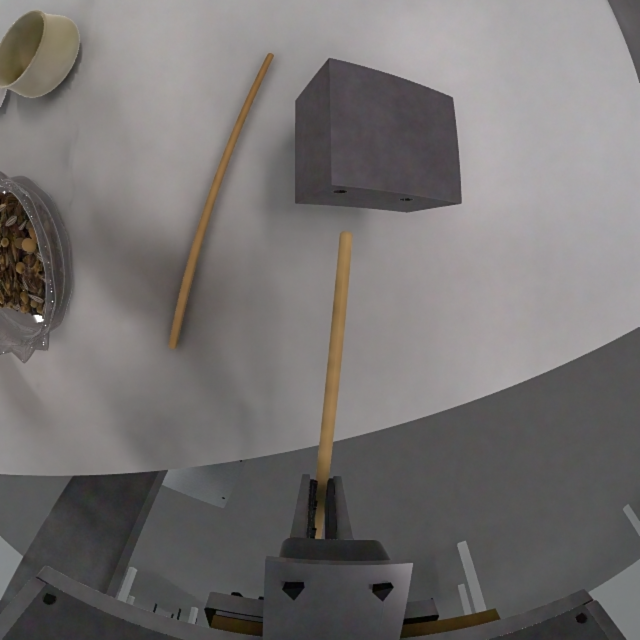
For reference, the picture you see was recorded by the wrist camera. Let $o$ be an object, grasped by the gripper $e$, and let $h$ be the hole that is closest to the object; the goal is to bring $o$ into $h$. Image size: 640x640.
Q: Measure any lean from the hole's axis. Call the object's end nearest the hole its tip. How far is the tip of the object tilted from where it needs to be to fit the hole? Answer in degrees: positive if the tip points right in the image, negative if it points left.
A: +5°
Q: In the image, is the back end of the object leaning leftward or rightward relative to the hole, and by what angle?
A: Leftward, 5°
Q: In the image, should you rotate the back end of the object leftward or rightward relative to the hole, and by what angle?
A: Rightward, 5°
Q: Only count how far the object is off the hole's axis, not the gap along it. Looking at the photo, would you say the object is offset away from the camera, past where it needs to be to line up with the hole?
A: No
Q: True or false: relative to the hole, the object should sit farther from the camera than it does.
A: True
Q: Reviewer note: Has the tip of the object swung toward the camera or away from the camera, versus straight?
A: The tip has swung 3° toward the camera.
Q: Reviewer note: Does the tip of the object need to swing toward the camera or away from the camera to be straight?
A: The tip needs to swing 3° away from the camera.
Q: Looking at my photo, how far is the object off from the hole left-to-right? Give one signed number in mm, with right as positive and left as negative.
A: +2.4 mm
